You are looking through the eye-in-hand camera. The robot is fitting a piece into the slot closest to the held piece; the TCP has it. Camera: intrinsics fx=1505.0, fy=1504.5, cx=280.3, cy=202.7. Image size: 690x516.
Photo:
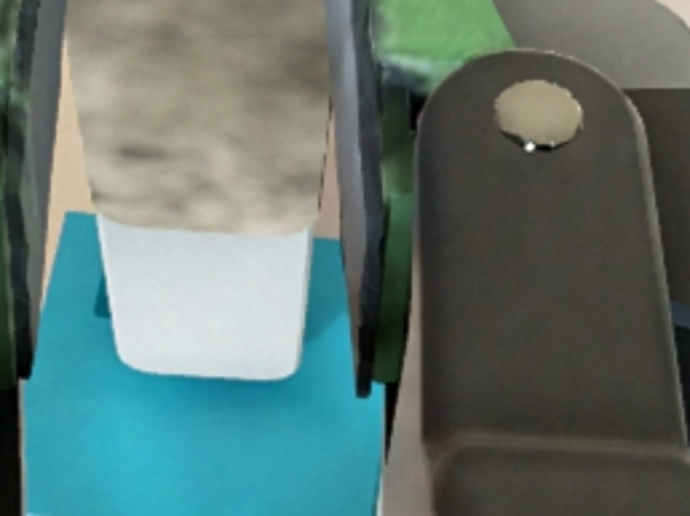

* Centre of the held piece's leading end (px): (211, 349)
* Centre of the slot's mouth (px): (185, 296)
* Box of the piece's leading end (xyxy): [130, 316, 289, 383]
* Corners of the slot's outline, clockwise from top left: (105, 258), (277, 277), (267, 336), (92, 316)
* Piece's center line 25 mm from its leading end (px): (209, 262)
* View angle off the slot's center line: 27 deg
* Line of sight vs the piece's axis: 24 deg
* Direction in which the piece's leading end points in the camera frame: [-0.03, 0.49, 0.87]
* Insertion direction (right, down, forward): [0.03, 0.50, 0.86]
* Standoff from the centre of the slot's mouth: 4 mm
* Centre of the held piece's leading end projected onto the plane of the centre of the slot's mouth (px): (213, 363)
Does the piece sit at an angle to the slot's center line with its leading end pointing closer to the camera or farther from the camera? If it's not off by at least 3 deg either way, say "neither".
neither
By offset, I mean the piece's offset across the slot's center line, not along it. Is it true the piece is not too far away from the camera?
Yes
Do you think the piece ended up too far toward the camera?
Yes
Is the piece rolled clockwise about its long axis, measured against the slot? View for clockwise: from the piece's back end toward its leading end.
No
